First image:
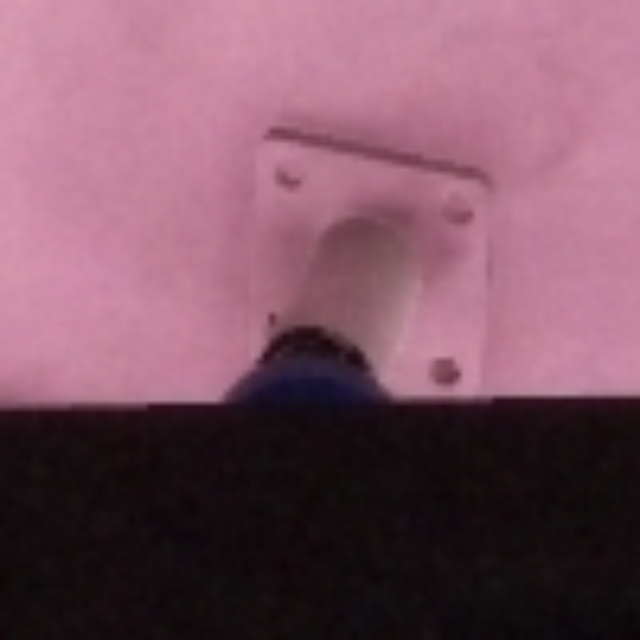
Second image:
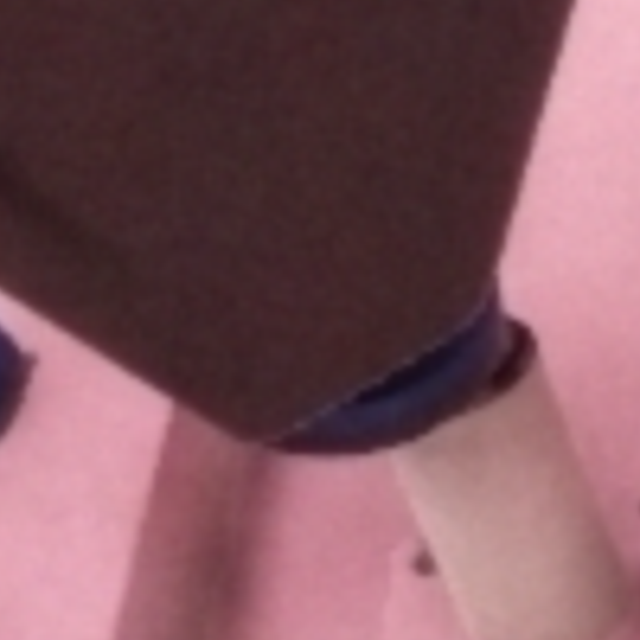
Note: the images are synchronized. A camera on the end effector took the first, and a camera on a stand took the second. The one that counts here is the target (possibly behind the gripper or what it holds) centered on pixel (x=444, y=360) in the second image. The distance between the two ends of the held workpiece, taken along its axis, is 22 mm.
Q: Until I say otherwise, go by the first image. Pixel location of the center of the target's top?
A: (316, 390)

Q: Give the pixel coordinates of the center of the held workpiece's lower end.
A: (308, 464)

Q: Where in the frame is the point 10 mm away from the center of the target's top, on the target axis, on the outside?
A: (278, 481)

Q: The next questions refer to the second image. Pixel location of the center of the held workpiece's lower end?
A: (350, 347)

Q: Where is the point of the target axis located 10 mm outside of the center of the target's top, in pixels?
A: (367, 177)

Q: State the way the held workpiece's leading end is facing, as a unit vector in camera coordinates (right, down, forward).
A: [0.27, 0.74, 0.62]

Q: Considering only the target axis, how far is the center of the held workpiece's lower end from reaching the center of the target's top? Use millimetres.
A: 2.2 mm

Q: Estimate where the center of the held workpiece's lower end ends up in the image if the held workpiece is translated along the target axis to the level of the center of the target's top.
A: (366, 385)

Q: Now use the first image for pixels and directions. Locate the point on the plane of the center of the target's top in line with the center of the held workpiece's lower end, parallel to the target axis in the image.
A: (316, 444)

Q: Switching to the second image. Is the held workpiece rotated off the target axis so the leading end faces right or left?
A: Left

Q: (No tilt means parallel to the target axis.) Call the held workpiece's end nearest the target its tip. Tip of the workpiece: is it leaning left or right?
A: Left.

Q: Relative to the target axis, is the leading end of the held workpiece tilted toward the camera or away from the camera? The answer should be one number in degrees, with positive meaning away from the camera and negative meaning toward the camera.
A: 17

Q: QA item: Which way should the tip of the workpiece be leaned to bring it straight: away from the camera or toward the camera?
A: The tip should be leaned 17° toward the camera.

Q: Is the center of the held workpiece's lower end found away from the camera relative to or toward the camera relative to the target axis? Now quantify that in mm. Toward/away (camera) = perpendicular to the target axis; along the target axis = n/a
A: 0.7 mm away
